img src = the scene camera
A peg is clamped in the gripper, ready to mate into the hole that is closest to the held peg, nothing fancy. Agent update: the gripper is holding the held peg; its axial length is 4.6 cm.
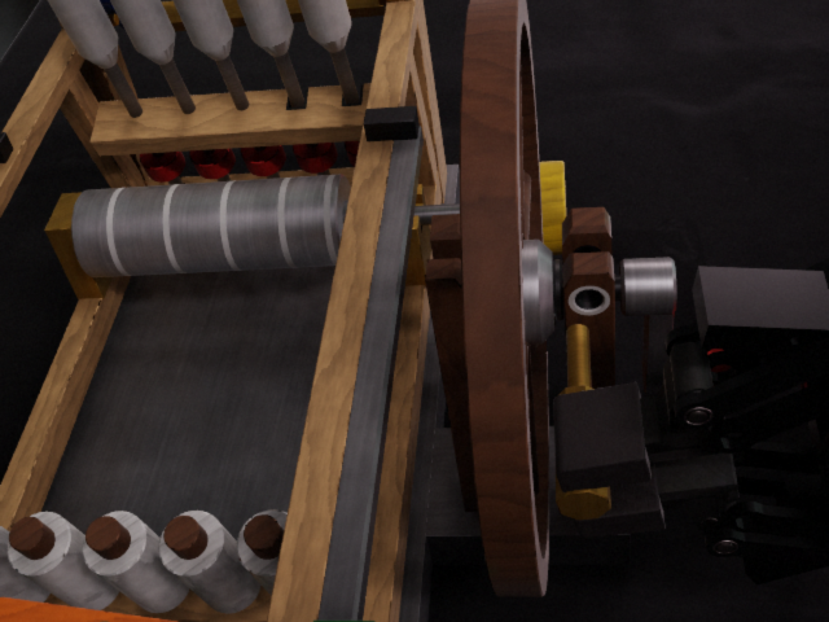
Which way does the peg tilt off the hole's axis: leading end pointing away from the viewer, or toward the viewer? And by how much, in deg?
toward, 1 degree
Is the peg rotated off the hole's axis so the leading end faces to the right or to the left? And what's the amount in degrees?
0 degrees
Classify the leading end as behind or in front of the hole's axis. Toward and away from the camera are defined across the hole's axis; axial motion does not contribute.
behind
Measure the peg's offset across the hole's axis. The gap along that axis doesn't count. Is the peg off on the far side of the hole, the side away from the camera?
Yes
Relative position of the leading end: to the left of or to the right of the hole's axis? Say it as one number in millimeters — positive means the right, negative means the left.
-2.7
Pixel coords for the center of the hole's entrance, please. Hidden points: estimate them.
(589, 300)
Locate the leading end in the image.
(577, 328)
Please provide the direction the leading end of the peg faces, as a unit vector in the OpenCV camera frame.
[0.08, -0.74, 0.67]
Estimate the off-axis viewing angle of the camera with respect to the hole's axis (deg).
46 degrees
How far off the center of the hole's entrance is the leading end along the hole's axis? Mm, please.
1.6 mm
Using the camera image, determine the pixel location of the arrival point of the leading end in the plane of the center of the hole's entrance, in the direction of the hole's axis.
(577, 323)
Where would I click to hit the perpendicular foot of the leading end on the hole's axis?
(589, 305)
